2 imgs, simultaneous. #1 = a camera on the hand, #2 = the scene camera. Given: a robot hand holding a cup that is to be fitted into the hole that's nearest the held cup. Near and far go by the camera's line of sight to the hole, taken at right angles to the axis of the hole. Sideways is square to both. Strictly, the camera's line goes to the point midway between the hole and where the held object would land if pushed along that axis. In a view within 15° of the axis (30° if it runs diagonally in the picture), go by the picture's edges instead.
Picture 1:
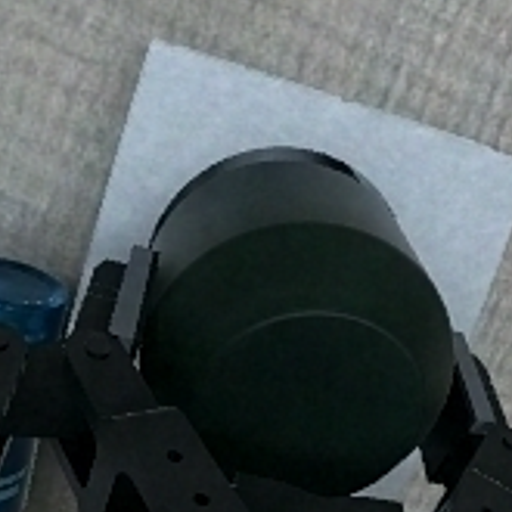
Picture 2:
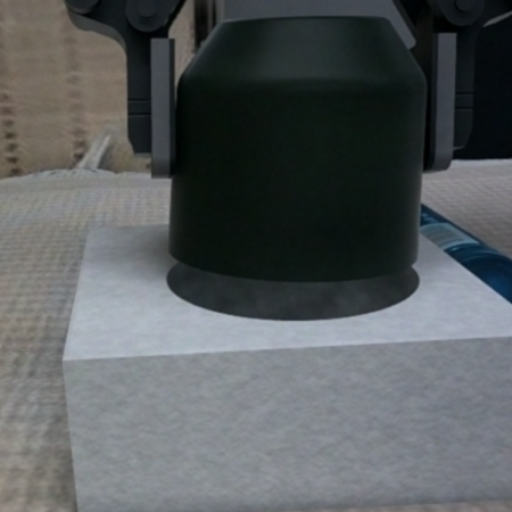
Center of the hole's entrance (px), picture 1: [278, 277]
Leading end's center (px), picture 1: [280, 291]
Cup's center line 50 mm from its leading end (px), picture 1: [301, 376]
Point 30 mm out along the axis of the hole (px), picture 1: [295, 316]
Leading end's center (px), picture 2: [289, 248]
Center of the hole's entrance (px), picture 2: [289, 274]
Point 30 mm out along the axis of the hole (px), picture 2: [291, 179]
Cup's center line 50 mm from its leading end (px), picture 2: [298, 80]
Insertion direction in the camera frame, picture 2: [0.06, 0.92, 0.38]
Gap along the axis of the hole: 8 mm
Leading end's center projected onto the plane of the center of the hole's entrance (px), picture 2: [288, 272]
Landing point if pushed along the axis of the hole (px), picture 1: [276, 281]
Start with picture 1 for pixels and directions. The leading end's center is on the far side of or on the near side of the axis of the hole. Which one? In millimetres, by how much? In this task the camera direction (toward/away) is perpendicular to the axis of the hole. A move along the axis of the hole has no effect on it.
Far side, 1 mm
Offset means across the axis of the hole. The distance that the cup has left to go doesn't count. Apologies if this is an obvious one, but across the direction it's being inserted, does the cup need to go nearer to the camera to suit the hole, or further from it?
nearer
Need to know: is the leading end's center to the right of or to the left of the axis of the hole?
Left
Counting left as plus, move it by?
-1 mm
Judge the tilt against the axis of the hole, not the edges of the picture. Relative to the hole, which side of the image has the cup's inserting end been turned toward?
Right
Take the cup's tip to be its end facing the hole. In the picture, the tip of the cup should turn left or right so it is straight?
left
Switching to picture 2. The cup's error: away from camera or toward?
Away from the camera.
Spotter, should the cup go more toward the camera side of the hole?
Yes
